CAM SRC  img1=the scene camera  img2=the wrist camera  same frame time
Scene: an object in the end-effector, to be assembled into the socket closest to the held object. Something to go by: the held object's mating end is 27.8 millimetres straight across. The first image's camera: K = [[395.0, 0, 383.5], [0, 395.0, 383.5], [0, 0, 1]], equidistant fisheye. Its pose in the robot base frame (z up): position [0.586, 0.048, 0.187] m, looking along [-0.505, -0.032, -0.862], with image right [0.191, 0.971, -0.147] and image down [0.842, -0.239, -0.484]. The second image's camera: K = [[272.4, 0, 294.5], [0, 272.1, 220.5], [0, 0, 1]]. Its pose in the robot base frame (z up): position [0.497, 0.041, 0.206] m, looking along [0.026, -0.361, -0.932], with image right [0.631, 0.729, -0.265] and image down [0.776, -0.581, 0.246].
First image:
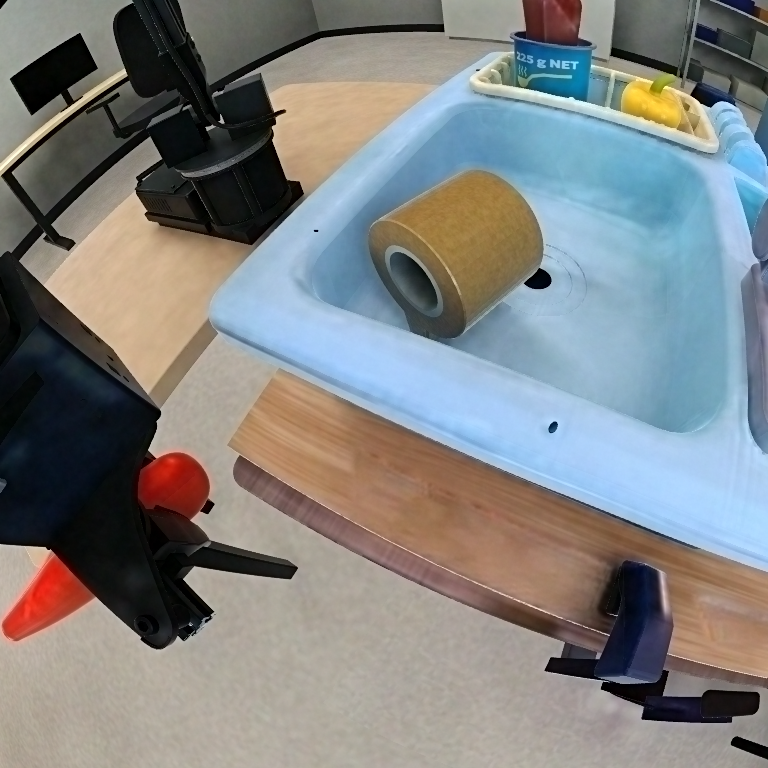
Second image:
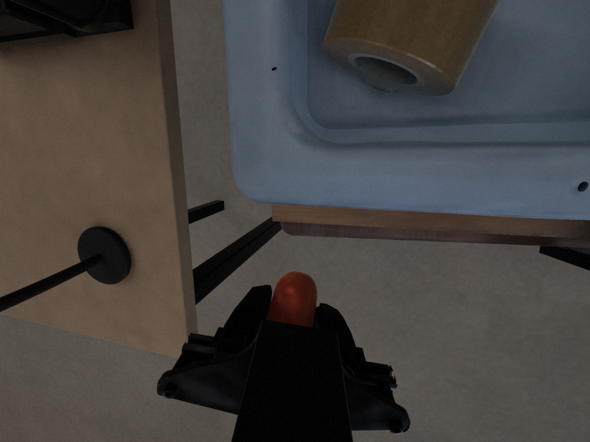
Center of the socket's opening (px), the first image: (412,282)
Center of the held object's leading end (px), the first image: (200,466)
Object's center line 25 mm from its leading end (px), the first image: (154,504)
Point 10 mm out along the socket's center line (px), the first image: (394,295)
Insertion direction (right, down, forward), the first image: [0.76, -0.62, 0.22]
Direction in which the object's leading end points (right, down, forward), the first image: [0.59, -0.53, 0.61]
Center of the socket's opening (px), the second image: (384,71)
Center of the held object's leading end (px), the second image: (299,272)
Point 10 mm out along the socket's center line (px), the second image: (375,95)
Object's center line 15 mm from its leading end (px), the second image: (295,296)
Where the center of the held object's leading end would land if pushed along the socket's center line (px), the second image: (380,76)
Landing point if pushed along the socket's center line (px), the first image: (412,299)

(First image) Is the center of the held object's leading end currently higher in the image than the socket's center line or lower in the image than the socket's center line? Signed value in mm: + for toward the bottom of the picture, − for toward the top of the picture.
6

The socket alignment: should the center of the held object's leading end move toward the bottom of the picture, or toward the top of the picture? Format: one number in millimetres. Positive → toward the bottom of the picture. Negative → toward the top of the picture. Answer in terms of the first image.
-6

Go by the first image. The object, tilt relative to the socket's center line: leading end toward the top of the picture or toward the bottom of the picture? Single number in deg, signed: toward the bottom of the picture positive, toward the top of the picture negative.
1

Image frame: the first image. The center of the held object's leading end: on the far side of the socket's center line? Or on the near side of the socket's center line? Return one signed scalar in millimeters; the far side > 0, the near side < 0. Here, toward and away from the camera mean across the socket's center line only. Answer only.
11

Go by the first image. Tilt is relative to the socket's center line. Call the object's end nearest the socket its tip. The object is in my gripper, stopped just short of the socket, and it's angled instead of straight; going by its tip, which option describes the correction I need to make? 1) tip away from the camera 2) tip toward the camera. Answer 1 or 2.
2

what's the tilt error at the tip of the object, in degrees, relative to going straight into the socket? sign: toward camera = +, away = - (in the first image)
-25°

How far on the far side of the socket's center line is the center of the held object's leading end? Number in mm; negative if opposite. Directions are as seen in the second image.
12
